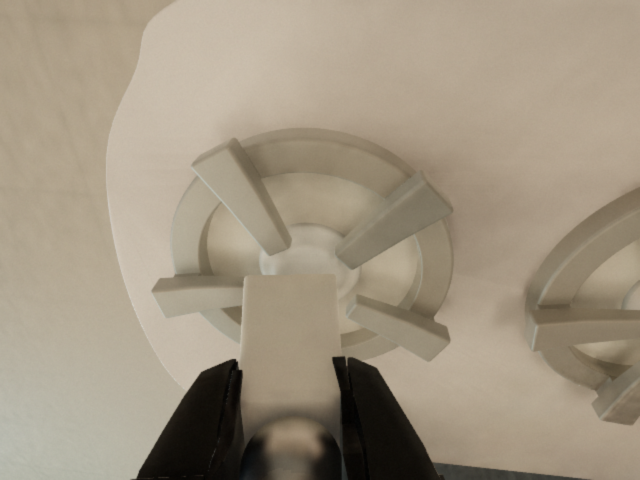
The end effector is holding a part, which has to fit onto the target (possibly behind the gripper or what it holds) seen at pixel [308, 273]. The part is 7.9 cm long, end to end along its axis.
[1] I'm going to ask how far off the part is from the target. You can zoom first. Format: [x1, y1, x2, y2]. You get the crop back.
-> [190, 150, 520, 480]
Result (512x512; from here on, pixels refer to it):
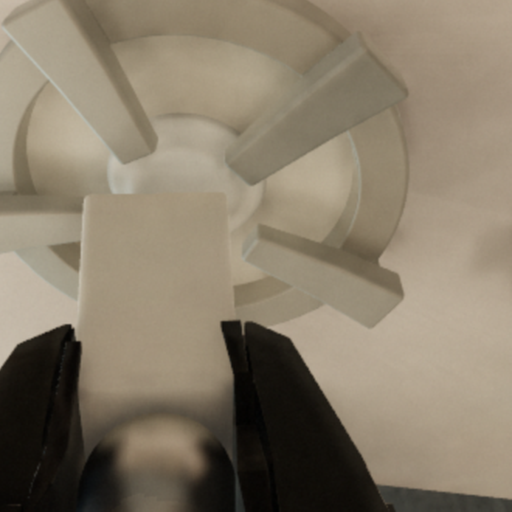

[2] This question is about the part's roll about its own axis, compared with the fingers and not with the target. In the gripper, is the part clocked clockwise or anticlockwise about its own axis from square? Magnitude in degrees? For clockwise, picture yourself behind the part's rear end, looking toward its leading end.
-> Clockwise, 1°

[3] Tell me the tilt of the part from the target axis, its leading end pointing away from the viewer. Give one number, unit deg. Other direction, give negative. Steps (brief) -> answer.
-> Leading end at (157, 252)
50 mm back along its center line: (157, 406)
If it were straight, that would be at (118, 437)
The difference has a component of 30.2 px toward the viewer
At about 2.91 px/mm, that's 30.2 / 2.91 = 10.4 mm
Its rear end leans asin(10.4 / 50) = 12° that way, so its leading end points away from the viewer
Answer: 12
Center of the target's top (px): (184, 191)
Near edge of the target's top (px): (193, 145)
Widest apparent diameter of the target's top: 115 px
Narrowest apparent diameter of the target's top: 89 px
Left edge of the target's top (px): (126, 181)
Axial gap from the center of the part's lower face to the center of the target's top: 26.3 mm
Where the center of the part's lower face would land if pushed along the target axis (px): (170, 190)
